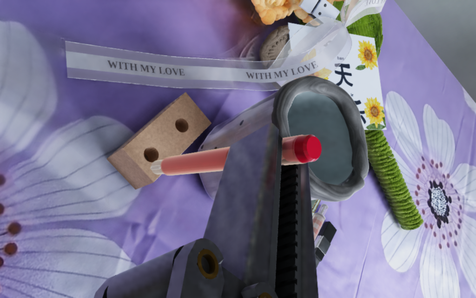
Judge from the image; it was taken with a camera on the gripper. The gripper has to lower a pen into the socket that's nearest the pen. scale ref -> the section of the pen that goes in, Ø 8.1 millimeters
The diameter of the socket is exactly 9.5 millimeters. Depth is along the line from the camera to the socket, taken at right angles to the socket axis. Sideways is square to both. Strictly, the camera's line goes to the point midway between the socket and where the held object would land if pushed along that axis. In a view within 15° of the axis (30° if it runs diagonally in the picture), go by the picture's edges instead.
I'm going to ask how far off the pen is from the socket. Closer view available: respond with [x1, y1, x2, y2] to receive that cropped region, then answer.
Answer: [100, 110, 200, 210]
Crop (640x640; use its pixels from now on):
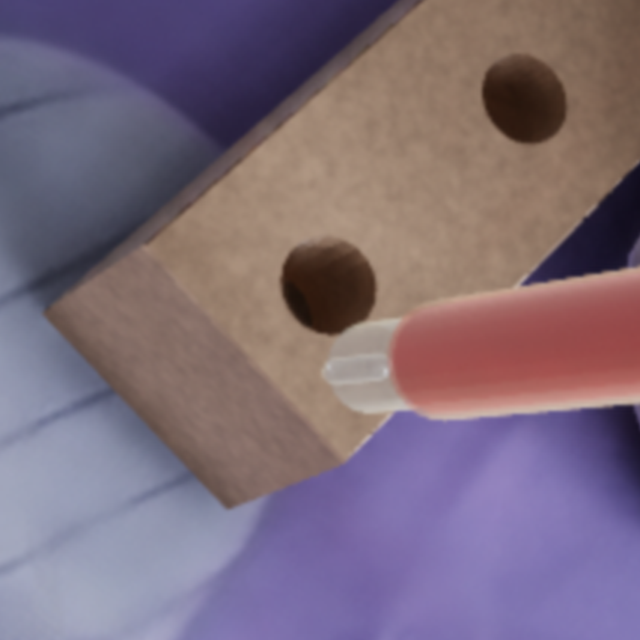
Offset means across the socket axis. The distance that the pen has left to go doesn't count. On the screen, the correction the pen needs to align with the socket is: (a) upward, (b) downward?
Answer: (a) upward
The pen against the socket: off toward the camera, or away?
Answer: toward the camera
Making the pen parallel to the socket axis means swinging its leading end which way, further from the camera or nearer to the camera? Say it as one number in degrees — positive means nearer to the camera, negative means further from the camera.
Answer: 0
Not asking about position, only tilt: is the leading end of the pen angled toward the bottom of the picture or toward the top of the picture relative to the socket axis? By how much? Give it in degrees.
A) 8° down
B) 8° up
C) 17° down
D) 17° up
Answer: B
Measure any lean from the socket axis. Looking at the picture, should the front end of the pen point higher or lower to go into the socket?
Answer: lower
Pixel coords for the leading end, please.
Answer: [329, 372]
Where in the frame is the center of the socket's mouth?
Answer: [329, 285]
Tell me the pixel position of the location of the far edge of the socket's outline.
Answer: [370, 264]
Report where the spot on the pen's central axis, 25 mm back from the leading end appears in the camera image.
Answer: [466, 355]
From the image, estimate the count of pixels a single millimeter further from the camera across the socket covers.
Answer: 9.7
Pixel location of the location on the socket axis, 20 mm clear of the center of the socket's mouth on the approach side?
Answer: [419, 236]
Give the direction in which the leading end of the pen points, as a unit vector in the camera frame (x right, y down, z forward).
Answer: [-0.63, 0.10, 0.77]
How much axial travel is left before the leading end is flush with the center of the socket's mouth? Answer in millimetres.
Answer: 2 mm
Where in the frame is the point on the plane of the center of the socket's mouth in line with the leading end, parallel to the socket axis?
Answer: [319, 377]
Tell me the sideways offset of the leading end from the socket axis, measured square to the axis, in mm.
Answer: 9 mm
